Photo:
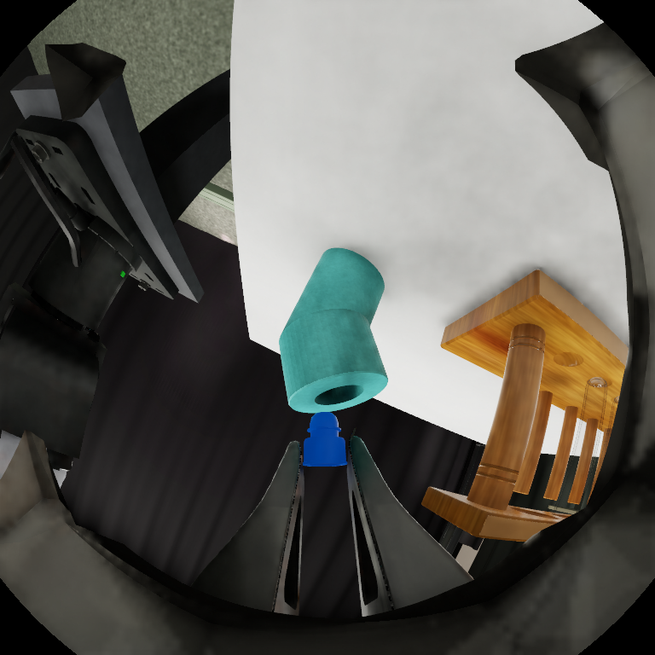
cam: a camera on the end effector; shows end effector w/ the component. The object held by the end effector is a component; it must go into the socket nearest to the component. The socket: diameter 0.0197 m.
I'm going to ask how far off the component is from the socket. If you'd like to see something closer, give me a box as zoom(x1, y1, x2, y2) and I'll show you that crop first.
zoom(270, 330, 430, 490)
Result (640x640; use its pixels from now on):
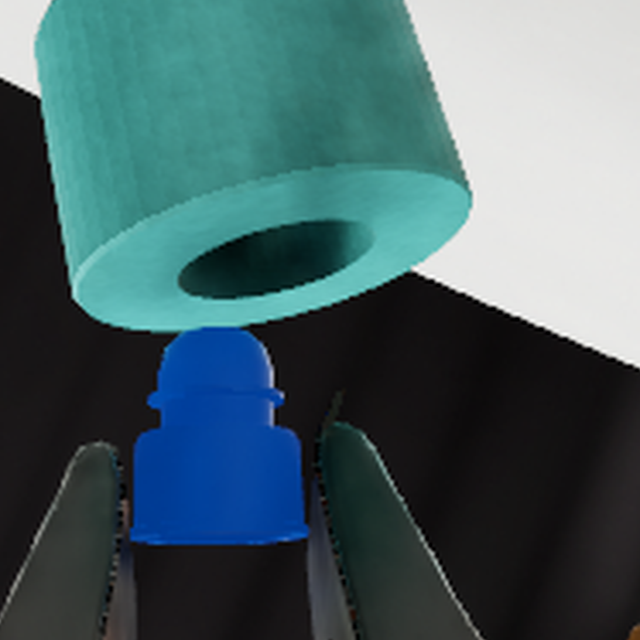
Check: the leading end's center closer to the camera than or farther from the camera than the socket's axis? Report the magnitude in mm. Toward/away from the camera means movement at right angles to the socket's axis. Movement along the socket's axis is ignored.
farther, 1.9 mm
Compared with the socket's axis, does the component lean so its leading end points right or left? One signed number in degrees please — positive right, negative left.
11
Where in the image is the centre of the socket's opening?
(277, 262)
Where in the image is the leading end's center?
(215, 335)
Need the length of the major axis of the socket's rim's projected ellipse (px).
204 px
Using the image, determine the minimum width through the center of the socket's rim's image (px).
65 px
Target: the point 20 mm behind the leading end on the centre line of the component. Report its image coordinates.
(219, 538)
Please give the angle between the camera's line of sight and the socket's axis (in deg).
71 degrees
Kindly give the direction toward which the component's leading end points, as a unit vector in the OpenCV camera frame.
[-0.02, -0.85, 0.53]
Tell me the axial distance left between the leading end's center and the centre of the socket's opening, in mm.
5.2 mm
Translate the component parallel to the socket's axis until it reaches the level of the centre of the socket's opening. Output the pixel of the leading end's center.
(203, 285)
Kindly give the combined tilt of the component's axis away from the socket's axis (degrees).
11 degrees
